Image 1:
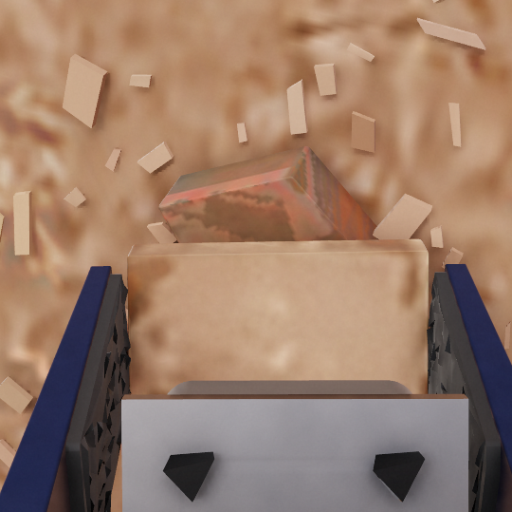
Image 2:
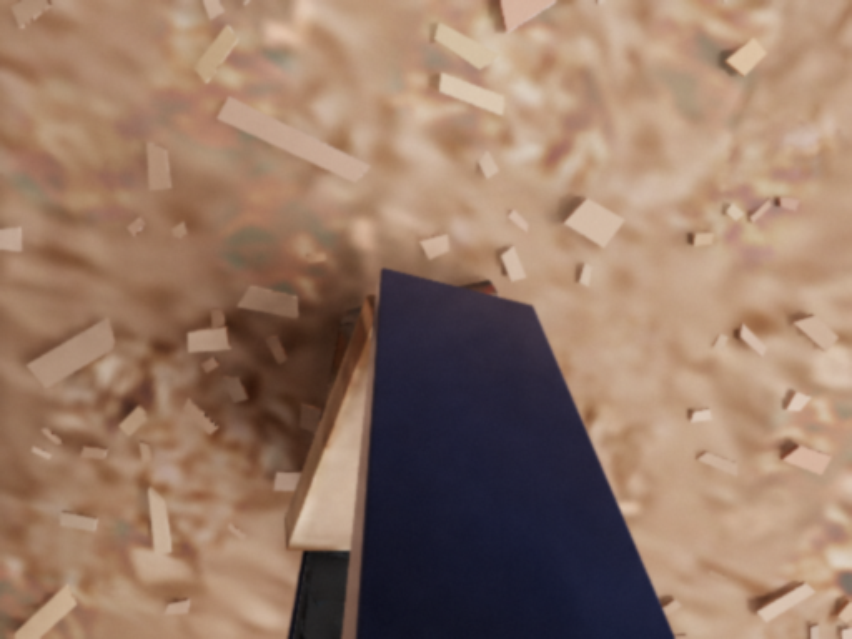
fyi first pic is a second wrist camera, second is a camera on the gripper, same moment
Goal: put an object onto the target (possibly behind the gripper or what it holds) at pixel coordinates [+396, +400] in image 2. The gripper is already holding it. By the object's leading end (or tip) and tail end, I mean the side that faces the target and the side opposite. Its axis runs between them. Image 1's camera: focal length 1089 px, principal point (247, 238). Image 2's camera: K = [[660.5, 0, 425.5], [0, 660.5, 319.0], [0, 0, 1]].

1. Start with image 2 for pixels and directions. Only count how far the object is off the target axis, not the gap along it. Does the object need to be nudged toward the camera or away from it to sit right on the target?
Away from it
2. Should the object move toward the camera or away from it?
away
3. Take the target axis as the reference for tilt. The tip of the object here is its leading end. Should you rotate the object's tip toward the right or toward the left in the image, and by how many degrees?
Toward the right, 11.5°
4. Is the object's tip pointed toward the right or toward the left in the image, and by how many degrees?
Toward the left, 11.5°
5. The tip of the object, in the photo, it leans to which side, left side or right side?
left
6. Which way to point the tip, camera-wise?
Away from the camera.
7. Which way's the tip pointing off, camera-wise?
Toward the camera.
